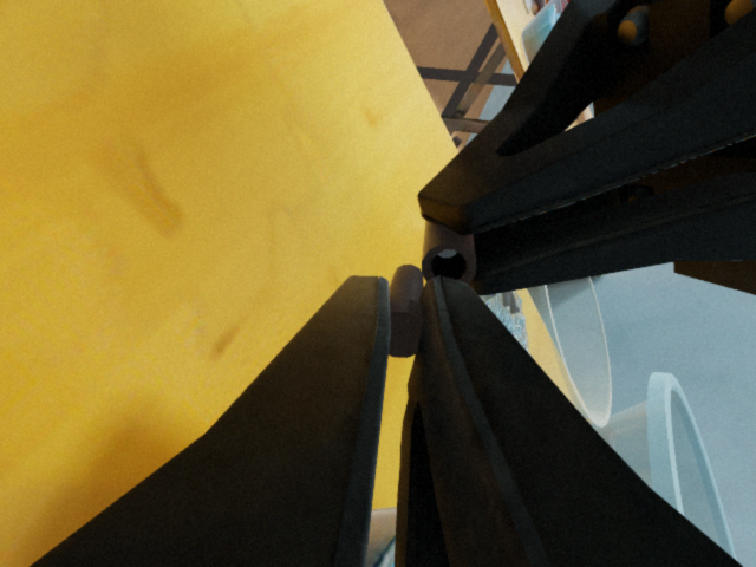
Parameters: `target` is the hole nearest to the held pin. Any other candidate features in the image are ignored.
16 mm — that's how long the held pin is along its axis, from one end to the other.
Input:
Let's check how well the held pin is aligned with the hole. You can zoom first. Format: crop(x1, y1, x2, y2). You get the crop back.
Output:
crop(330, 240, 490, 400)
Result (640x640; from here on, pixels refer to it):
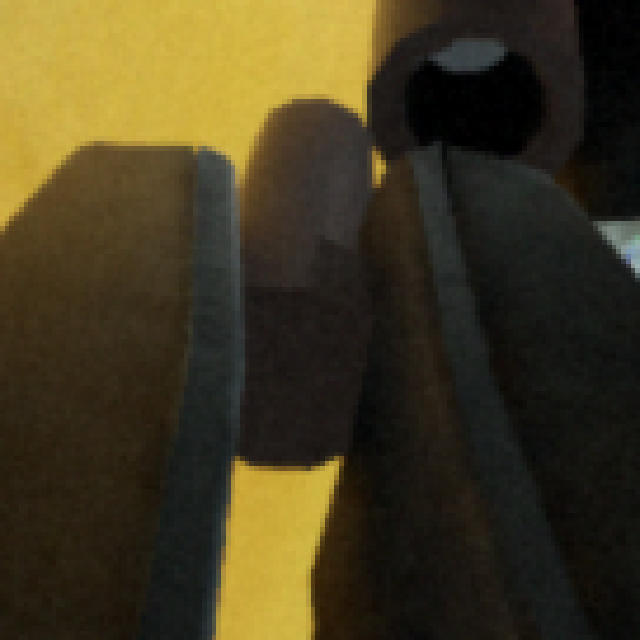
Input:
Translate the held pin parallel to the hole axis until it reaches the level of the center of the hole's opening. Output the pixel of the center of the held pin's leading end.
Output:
(320, 108)
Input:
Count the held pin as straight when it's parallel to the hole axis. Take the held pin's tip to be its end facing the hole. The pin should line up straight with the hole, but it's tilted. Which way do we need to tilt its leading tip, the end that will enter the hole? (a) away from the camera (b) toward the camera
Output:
b
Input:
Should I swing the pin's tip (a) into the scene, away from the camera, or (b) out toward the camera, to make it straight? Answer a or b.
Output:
b
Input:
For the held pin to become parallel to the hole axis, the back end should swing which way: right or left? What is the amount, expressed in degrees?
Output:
0°
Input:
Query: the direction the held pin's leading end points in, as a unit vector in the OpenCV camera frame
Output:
[0.12, -0.44, 0.89]
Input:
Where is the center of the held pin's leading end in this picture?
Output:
(314, 151)
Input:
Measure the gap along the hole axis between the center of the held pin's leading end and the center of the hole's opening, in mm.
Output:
3.5 mm
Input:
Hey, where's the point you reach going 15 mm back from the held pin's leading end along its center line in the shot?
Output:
(283, 362)
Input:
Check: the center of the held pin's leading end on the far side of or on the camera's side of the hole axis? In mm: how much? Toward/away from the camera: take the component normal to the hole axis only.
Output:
Far side, 0.3 mm
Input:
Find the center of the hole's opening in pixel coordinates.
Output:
(473, 113)
